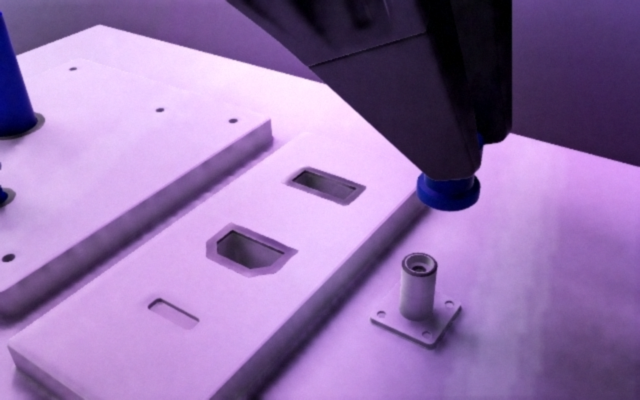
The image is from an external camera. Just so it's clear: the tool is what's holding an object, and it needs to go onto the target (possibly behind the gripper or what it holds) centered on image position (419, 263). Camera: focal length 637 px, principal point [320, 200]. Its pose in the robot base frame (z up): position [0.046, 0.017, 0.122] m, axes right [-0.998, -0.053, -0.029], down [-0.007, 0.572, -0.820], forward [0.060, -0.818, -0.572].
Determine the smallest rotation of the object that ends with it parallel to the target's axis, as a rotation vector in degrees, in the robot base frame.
[2, -1, 0]

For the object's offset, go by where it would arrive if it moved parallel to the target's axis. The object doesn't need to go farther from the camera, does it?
No, it doesn't.

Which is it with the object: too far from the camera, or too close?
Too far from the camera, 8.4 mm.

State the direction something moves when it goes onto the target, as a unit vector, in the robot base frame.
[0.00, 0.00, -1.00]

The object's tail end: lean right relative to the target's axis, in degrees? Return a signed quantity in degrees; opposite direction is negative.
0

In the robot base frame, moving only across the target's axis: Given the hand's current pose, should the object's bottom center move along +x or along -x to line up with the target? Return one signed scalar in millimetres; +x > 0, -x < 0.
6.1

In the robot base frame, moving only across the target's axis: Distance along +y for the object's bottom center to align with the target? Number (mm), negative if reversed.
7.6

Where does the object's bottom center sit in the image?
[447, 194]

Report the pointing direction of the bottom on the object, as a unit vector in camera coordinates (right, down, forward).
[0.04, 0.80, 0.59]

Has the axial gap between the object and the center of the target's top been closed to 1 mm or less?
no

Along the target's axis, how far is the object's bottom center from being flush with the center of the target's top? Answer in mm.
14.5 mm

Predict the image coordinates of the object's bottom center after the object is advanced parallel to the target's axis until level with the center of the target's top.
[442, 243]

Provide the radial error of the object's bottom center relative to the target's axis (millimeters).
9.8 mm
